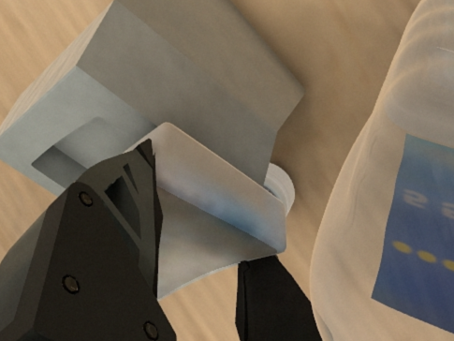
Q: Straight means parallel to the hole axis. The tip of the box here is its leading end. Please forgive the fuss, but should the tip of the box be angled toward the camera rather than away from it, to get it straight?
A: Yes
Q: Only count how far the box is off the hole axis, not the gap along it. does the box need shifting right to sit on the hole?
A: no
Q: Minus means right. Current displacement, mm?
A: -22.8 mm
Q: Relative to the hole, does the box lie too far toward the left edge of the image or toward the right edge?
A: It lies too far toward the right edge.
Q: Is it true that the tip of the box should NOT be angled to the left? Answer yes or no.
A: yes
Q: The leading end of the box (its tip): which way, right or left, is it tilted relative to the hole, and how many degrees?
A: Left, 5.4°
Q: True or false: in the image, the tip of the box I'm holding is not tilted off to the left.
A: False
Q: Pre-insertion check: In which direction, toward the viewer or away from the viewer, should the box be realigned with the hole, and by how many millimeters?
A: Away from the viewer, 28.9 mm
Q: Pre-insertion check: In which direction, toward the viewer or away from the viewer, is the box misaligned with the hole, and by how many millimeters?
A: Toward the viewer, 28.9 mm
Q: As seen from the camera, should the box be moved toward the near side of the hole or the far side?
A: far
